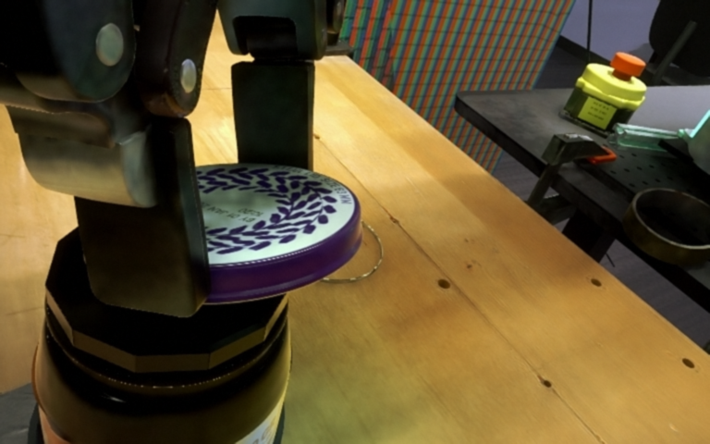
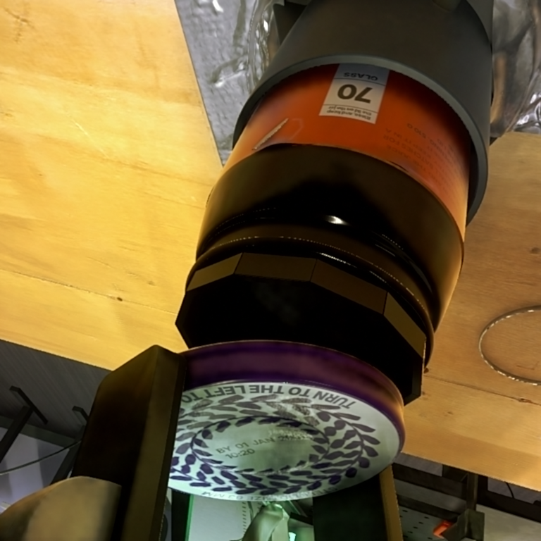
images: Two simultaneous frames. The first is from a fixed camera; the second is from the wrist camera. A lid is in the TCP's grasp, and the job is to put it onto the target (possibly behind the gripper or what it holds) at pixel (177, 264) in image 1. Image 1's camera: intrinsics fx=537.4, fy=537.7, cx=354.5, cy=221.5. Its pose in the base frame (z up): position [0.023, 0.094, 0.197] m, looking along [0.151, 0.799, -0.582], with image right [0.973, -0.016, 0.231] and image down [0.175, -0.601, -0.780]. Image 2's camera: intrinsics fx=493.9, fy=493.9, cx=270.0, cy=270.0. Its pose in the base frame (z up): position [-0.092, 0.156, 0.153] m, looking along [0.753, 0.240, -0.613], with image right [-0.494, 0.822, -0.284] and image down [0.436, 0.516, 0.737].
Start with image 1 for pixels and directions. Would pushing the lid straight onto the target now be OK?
No. Tilt the lid's back end 9° to the right and 15° nearer to the camera, pivoting on its leading end. Move the lid 13 mm to the left. Then slide it straight on.
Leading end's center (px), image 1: (230,233)
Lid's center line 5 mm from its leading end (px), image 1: (229,215)
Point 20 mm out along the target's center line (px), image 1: (180,202)
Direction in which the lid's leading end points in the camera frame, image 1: [-0.02, 0.91, 0.40]
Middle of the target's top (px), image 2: (293,359)
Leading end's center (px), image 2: (260,419)
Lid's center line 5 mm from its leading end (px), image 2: (260,440)
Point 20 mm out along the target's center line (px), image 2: (268,439)
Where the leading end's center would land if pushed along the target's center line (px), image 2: (273,377)
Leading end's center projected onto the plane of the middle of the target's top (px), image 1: (226,266)
